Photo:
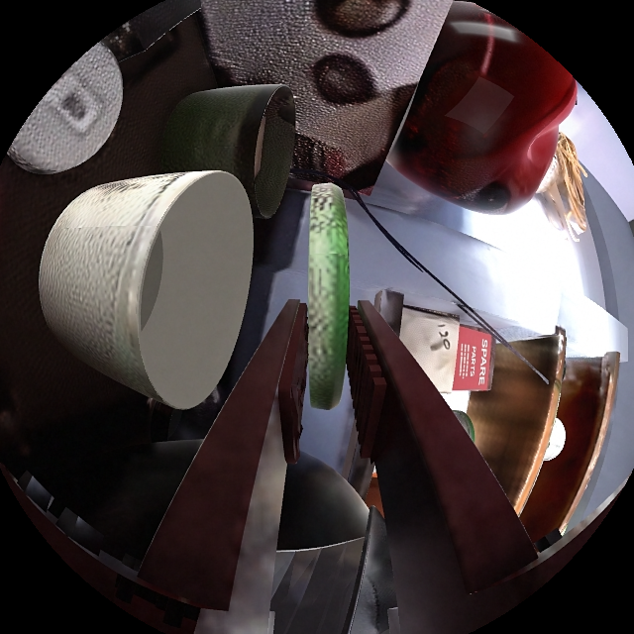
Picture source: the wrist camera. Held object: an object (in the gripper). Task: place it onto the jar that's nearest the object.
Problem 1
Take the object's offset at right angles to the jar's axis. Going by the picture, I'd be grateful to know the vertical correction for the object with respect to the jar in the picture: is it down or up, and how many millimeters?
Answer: Down, 7.4 mm
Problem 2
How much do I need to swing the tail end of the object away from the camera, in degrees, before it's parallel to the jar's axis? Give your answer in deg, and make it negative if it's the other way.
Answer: 1
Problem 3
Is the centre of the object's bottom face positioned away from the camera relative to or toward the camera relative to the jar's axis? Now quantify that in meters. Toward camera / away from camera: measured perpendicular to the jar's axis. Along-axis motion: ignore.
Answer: away, 0.0253 m
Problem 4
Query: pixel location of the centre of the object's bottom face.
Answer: [313, 296]
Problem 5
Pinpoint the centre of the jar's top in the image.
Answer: [216, 293]
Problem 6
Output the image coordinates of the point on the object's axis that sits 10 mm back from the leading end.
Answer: [331, 296]
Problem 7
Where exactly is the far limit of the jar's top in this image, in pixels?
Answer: [248, 296]
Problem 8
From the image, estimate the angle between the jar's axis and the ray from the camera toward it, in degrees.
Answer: 67 degrees
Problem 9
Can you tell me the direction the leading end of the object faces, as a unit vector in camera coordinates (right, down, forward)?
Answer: [-1.00, -0.01, 0.01]
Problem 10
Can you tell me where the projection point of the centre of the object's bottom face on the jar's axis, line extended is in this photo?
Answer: [309, 310]
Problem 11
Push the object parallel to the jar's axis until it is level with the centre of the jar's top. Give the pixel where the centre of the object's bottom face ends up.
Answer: [235, 282]
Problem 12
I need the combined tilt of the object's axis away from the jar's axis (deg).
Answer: 11 degrees
